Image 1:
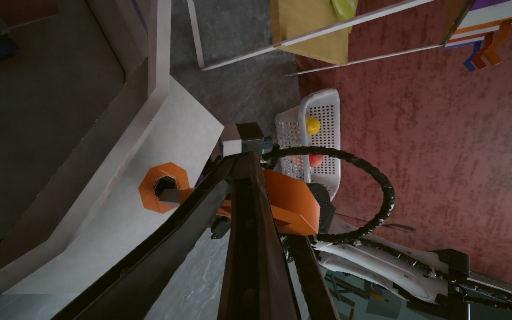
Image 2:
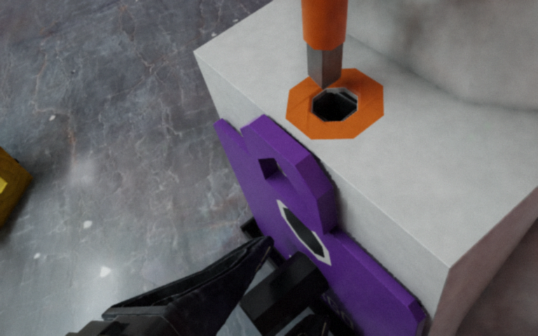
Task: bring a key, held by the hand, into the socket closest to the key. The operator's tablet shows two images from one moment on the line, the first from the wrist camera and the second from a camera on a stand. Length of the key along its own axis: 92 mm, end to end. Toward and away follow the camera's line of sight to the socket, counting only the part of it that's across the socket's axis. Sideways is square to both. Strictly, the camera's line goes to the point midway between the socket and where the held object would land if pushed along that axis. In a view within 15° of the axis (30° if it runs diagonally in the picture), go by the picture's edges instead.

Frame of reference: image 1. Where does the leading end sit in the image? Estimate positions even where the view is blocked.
[164, 197]

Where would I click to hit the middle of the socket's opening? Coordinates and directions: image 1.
[166, 187]

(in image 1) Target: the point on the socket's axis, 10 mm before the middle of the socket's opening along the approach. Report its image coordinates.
[174, 190]

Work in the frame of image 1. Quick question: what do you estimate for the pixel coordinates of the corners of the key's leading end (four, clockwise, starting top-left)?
[162, 189], [170, 194], [166, 204], [157, 200]

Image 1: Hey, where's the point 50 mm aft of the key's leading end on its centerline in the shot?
[226, 202]

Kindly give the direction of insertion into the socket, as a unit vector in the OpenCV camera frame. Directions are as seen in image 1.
[-0.78, -0.10, 0.62]

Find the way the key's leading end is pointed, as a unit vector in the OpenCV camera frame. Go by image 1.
[-0.85, 0.05, 0.52]

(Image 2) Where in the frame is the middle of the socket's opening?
[334, 102]

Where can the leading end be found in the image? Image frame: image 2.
[324, 80]

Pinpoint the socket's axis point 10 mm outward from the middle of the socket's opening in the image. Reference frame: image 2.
[332, 80]

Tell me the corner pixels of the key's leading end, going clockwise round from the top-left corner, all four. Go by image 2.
[310, 79], [325, 69], [338, 81], [322, 92]

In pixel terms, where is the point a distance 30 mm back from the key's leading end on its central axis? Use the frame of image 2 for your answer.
[325, 14]

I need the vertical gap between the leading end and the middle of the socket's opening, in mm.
5.2 mm

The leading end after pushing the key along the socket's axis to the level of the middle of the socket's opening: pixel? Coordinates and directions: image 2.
[325, 91]

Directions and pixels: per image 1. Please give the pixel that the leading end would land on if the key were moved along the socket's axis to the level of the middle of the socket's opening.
[160, 195]

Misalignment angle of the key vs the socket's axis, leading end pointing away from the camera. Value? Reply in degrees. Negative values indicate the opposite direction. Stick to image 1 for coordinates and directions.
-3

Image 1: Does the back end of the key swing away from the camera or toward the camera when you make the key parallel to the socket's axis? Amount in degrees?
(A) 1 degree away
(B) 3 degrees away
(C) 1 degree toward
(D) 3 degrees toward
D

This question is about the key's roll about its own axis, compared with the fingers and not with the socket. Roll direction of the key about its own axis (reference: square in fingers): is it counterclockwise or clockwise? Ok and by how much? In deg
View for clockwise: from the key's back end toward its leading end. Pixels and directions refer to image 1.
Counterclockwise, 6 degrees

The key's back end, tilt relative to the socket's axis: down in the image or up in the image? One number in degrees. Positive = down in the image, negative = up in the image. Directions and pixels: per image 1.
-11

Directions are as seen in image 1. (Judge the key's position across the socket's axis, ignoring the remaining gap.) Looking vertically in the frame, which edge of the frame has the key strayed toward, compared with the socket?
The bottom edge

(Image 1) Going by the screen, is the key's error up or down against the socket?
The error is down on the screen.

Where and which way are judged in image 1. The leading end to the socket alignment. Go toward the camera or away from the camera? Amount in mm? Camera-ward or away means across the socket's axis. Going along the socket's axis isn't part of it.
Away, 1.4 mm

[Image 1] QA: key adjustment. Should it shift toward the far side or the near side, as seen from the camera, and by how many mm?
Far side, 1.4 mm

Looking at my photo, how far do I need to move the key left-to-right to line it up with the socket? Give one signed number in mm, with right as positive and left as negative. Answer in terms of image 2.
+2.5 mm

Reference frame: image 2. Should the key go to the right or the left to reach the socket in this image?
The right

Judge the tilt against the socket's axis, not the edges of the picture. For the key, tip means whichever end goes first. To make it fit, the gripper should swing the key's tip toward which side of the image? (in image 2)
Right

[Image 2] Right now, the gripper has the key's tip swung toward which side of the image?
Left
